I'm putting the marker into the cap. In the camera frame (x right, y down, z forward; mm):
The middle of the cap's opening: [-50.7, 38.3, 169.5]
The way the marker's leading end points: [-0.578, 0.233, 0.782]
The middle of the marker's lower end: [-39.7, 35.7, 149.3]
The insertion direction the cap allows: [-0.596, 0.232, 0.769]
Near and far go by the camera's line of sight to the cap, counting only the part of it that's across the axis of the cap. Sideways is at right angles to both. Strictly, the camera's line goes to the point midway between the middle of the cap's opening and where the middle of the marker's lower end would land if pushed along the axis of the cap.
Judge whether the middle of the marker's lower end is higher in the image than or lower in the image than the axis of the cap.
lower
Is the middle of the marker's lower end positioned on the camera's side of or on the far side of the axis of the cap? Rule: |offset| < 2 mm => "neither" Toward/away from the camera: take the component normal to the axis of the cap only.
camera's side
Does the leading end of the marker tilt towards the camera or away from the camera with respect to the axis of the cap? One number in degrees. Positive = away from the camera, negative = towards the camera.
+1
